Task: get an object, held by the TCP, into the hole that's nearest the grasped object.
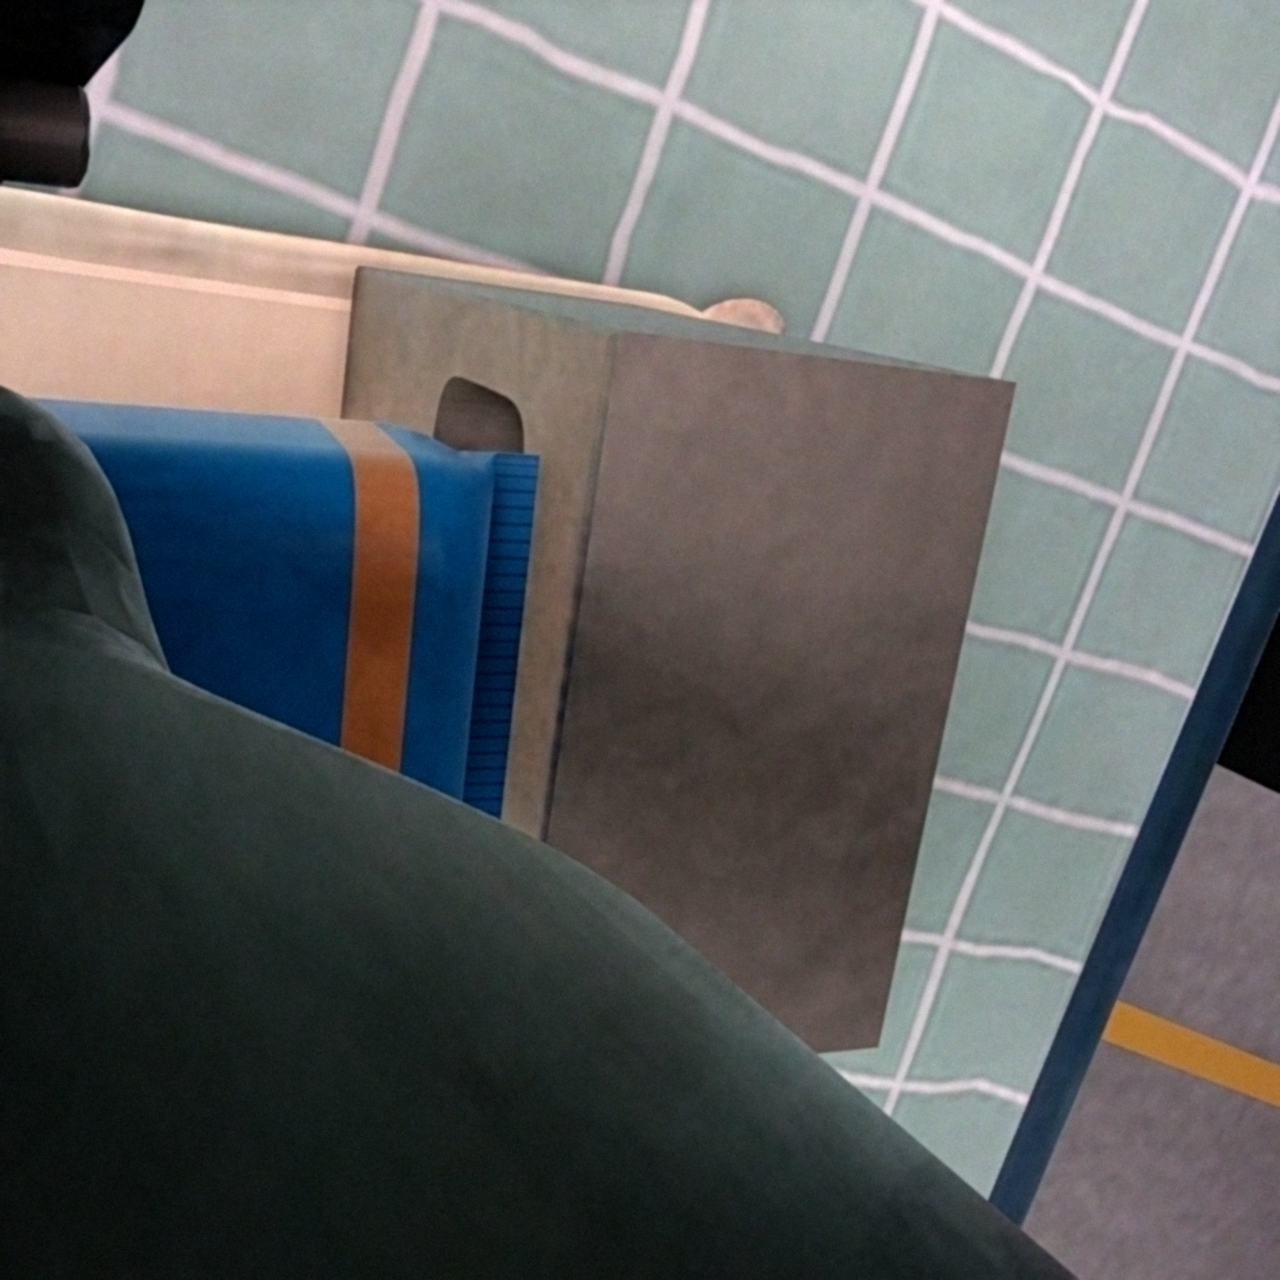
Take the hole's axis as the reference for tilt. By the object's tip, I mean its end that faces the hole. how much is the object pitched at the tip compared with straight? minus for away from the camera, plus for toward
+3°

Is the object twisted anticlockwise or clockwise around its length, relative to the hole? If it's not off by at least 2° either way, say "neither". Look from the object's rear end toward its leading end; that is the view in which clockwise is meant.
neither
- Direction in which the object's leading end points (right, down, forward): [0.93, 0.02, 0.37]
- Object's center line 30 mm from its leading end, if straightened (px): x=253, y=666
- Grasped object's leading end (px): x=515, y=672
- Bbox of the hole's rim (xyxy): [398, 367, 533, 838]

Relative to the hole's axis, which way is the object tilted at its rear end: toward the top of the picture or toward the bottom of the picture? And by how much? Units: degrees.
Down, 1°
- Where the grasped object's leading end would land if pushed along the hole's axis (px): x=550, y=673

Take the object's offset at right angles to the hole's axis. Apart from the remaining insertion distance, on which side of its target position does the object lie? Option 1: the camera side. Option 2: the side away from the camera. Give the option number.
1

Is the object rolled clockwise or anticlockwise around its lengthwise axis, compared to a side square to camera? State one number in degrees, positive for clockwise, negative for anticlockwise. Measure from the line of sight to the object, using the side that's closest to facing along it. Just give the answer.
18
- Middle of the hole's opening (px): x=457, y=591
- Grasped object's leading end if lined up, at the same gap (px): x=427, y=589

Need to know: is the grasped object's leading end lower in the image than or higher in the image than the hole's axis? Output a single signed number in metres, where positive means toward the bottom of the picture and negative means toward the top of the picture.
0.0100

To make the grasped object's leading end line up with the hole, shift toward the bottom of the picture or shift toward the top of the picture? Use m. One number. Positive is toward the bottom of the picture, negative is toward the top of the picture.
-0.0100
